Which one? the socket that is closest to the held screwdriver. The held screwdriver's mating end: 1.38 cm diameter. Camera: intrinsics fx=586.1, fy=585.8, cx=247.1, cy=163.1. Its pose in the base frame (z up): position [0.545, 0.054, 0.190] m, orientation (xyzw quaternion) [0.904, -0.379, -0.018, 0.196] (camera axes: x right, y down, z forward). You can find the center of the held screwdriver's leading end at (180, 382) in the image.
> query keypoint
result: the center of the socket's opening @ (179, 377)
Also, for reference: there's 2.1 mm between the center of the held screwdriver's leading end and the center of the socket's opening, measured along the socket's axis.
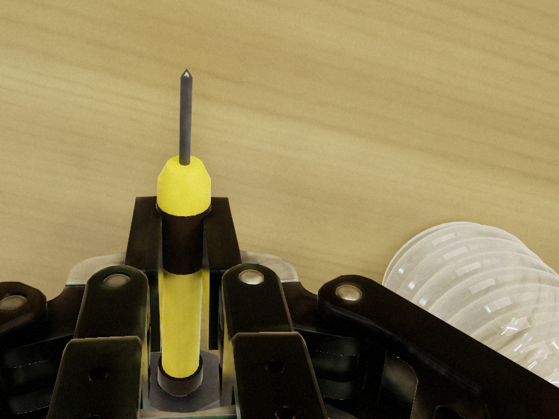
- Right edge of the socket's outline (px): (203, 377)
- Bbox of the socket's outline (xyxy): [155, 360, 203, 394]
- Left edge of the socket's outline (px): (155, 377)
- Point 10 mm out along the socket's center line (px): (180, 351)
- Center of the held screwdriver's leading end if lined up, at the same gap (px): (179, 371)
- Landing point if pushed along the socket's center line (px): (180, 388)

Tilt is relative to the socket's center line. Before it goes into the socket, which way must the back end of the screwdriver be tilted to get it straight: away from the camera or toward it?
The back end must be tilted 9° away from the camera.

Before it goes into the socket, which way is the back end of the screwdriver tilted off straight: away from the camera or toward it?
The back end is tilted 9° toward the camera.

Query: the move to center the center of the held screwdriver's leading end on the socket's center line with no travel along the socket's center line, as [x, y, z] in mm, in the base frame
[-0.1, 0.1, -5.0]

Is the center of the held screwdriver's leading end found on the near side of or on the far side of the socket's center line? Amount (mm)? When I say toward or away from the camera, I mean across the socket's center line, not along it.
Near side, 5.0 mm

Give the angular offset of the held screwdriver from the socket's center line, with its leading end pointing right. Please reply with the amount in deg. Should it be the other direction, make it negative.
1
